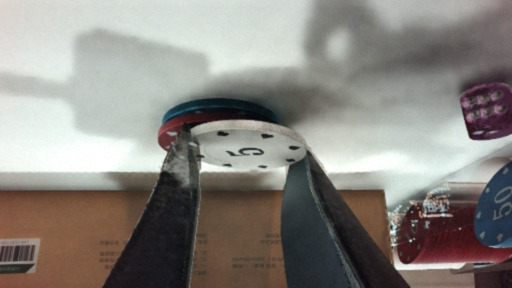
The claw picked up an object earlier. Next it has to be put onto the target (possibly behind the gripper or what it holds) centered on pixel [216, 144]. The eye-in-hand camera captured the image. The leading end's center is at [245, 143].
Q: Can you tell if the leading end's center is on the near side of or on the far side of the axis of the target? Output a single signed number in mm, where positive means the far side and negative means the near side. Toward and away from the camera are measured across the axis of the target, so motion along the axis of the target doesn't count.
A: -7
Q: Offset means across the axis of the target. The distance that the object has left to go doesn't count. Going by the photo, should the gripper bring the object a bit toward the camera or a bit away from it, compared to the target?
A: A bit away from the camera, 7 mm.
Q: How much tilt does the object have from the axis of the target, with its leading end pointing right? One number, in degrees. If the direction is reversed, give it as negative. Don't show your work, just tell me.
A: +3.2
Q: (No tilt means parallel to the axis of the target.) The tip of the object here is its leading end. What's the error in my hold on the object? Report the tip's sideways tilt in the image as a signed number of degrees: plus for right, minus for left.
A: 3.2°
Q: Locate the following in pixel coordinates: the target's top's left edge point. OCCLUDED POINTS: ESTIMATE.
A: [157, 144]
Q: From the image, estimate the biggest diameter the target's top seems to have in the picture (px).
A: 118
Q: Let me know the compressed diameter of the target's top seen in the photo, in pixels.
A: 41
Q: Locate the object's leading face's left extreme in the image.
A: [184, 140]
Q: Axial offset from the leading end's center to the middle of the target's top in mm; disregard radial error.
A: 2 mm
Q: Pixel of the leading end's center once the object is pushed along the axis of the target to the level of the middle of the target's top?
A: [245, 137]
